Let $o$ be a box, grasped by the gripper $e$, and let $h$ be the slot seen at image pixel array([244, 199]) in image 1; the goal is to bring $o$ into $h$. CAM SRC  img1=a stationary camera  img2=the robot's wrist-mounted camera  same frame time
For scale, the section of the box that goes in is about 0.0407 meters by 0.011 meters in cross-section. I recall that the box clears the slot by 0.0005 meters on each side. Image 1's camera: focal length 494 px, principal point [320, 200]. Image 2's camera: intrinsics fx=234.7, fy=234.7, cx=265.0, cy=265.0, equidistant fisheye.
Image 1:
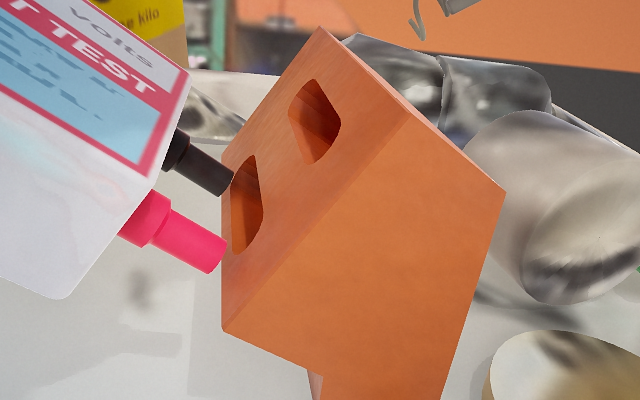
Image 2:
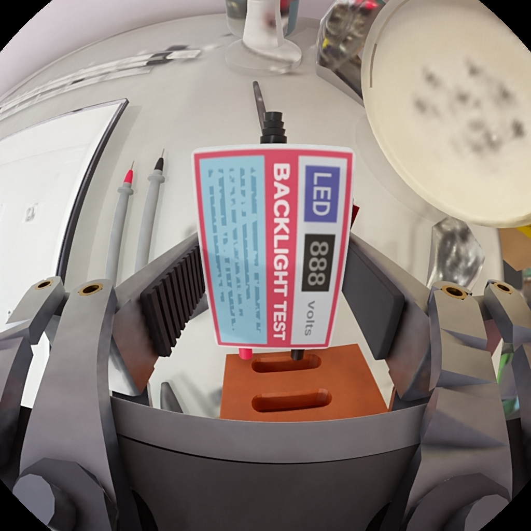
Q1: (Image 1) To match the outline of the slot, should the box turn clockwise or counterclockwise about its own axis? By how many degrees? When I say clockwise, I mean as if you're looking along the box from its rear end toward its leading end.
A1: counterclockwise, 5°
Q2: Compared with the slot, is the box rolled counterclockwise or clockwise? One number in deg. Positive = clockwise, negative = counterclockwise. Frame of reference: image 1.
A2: 5
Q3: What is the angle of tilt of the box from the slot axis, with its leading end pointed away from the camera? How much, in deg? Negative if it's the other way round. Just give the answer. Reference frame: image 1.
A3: -1
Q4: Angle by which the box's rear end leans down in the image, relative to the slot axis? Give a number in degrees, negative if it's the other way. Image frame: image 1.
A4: -1
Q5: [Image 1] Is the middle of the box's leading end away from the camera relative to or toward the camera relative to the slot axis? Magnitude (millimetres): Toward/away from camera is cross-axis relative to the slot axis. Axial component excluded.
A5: toward, 6.7 mm
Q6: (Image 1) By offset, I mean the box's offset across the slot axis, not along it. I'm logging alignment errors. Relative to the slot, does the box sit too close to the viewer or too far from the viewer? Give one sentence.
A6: It sits too close to the viewer.
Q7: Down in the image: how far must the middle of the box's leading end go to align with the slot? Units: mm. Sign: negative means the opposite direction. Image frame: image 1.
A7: -6.4
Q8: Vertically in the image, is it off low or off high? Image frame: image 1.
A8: Low
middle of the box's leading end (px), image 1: [220, 216]
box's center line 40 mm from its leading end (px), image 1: [52, 115]
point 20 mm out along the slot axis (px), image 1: [173, 156]
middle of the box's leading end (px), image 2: [271, 355]
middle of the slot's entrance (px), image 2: [286, 363]
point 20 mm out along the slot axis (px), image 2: [287, 339]
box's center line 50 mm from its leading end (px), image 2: [271, 281]
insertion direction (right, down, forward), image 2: [0.04, 0.90, 0.43]
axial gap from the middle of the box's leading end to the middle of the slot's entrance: 4.9 mm
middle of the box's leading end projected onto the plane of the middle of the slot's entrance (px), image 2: [271, 360]
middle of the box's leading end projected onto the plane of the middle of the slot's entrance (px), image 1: [238, 226]
